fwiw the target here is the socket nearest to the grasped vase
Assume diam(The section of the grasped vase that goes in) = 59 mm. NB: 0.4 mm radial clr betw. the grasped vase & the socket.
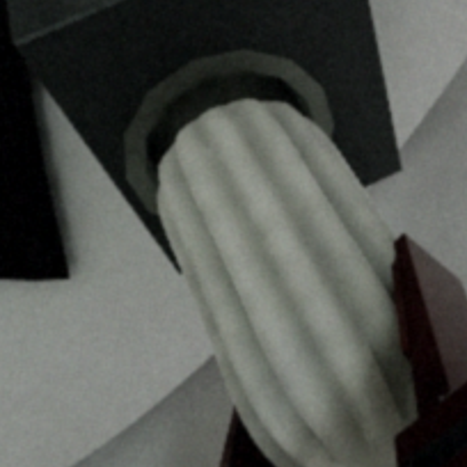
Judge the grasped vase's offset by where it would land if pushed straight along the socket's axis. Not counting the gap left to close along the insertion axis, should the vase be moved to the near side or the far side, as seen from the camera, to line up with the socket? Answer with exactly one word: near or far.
far

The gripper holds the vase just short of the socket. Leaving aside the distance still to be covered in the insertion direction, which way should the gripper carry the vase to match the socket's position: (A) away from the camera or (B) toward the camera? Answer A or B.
A

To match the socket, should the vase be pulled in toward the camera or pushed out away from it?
Pushed out

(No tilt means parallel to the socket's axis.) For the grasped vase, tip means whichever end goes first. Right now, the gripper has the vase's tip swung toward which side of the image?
Left

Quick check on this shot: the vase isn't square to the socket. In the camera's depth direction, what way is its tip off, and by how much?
Toward the camera, 9°

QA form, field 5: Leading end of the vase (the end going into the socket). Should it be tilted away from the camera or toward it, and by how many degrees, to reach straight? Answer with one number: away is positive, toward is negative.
9°

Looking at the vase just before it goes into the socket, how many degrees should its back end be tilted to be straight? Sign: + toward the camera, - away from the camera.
+9°
